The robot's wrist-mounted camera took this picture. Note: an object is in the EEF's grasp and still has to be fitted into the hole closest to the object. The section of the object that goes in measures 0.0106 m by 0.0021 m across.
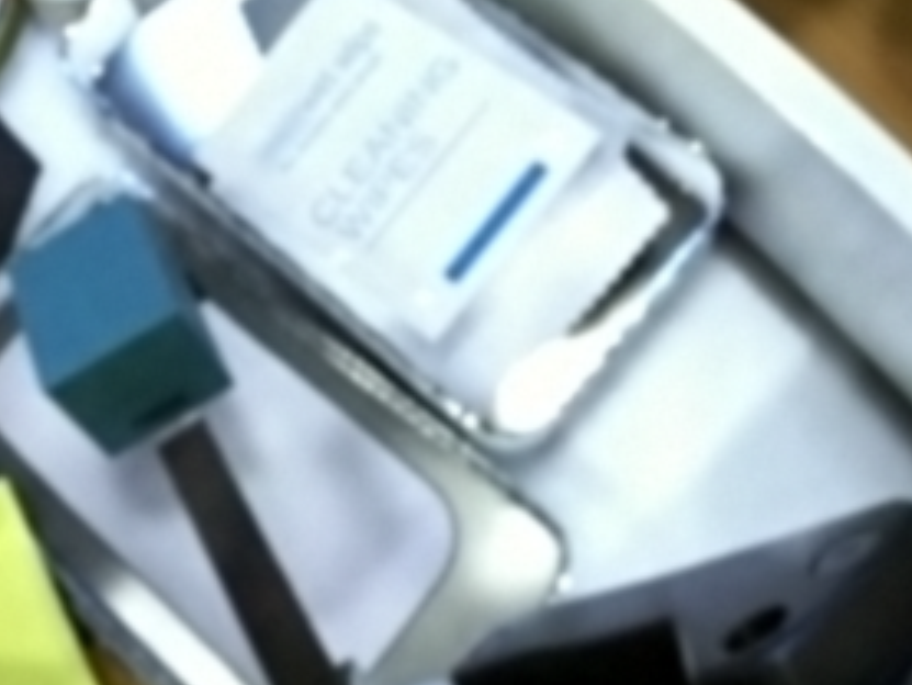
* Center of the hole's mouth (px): (159, 411)
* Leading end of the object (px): (180, 432)
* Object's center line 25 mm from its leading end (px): (233, 538)
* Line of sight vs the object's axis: 56°
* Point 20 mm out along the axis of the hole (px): (190, 488)
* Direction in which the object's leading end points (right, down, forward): [-0.45, -0.69, 0.57]
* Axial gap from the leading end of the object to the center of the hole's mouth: 9.4 mm
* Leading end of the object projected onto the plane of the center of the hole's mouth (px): (165, 397)
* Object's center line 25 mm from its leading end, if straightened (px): (223, 536)

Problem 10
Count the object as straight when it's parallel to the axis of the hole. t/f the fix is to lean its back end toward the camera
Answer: true

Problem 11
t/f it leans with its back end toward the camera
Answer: false

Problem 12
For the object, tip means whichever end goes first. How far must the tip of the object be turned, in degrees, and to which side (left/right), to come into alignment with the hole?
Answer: 3 degrees, right

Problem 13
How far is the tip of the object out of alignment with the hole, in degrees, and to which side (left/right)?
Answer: 3 degrees, left

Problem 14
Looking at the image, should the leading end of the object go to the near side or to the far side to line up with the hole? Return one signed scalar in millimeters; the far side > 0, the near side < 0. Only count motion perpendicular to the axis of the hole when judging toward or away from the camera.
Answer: 3.1

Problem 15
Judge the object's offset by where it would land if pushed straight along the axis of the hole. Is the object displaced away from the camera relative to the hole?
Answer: No
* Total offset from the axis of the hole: 3.8 mm
